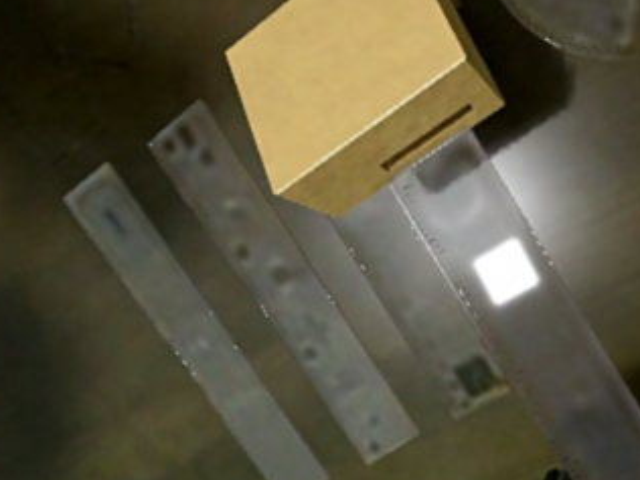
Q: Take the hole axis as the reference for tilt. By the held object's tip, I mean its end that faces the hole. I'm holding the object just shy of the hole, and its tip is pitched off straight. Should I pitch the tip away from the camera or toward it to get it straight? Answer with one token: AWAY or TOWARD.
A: AWAY

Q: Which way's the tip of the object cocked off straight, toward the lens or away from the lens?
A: Toward

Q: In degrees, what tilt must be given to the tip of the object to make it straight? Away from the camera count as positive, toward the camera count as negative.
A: +19°

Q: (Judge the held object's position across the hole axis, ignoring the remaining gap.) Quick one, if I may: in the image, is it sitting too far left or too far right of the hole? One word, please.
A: left

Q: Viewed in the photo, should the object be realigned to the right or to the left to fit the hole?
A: Right

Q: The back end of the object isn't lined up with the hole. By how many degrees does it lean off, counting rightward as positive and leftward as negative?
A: +6°

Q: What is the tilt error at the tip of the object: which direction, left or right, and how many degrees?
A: Left, 6°

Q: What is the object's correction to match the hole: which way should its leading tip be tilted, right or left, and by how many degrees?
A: Right, 6 degrees
